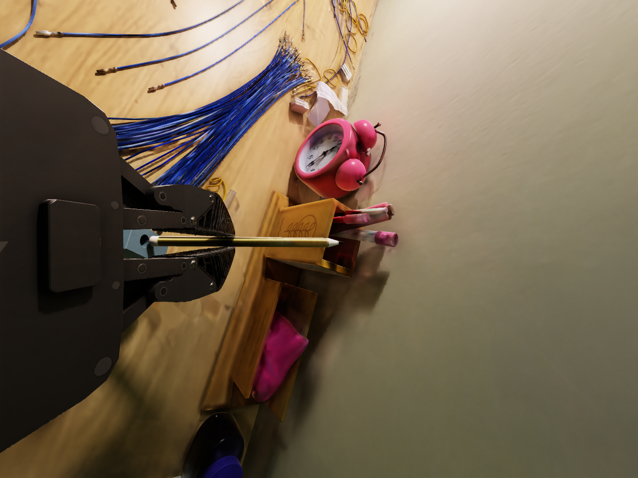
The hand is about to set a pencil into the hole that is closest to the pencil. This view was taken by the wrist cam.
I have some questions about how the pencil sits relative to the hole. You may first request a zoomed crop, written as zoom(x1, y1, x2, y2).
zoom(120, 200, 220, 300)
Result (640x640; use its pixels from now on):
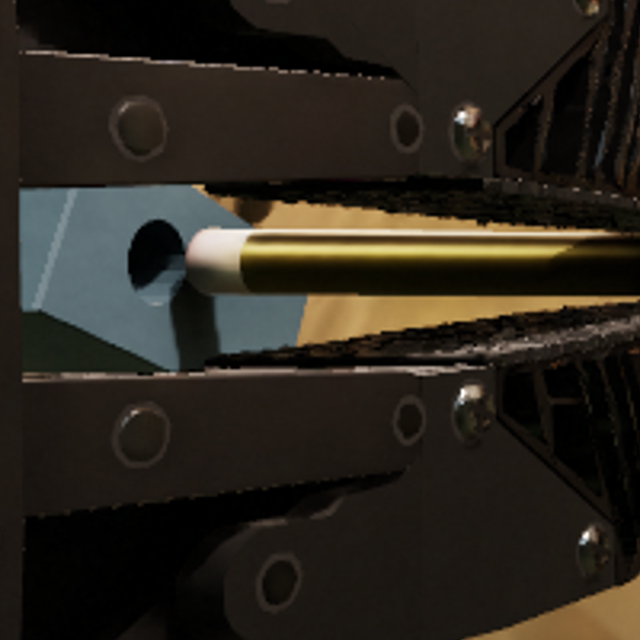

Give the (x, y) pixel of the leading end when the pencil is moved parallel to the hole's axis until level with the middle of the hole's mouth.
[184, 261]

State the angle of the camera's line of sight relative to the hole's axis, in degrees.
57.6

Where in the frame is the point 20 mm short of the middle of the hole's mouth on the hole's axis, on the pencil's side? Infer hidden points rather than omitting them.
[325, 263]

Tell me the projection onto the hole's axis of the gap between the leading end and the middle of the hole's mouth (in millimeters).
2.0

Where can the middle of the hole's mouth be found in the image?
[157, 262]

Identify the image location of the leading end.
[201, 261]

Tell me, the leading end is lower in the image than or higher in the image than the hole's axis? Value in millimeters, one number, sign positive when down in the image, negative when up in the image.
-0.1

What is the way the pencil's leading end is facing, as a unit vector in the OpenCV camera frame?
[-0.99, -0.01, -0.12]

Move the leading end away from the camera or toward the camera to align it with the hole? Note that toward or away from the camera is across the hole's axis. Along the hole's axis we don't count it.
Toward
